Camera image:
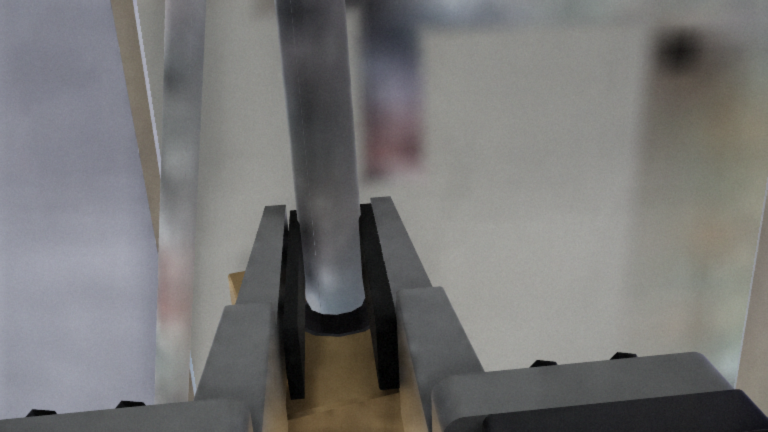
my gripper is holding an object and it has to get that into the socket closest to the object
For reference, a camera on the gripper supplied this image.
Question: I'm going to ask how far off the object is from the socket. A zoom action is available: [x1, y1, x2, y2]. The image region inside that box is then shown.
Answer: [120, 102, 450, 432]
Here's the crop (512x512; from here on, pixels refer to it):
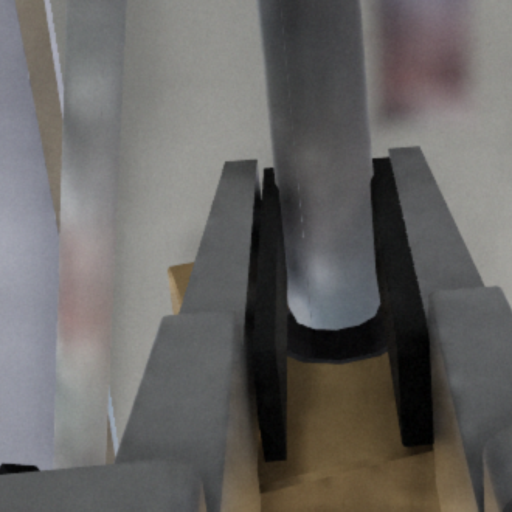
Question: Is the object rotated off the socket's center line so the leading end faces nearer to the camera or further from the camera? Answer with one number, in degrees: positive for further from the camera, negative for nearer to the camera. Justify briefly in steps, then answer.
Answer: If it were straight, the object would be seen about 63° from end-on
It's seen about 63° from end-on
Its back end leans 63 - 63 = 0°
Answer: 0
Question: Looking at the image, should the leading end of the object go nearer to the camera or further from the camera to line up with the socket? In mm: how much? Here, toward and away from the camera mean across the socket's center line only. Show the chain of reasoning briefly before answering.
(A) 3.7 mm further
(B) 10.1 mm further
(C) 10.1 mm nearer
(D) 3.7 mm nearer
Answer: Leading end at [336, 312], socket at [340, 327]
Gap along the axis ≈ 0.2 mm
Pushed straight in, it lands at [336, 314]
Its miss has a component of 13.6 px further from the camera
Scale that way ≈ 3.65 px/mm
Offset = 13.6 / 3.65 = 3.7 mm
Answer: D
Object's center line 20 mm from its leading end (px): [323, 165]
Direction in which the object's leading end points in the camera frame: [0.06, 0.94, 0.34]
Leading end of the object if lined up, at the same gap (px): [340, 325]
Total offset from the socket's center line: 3.7 mm
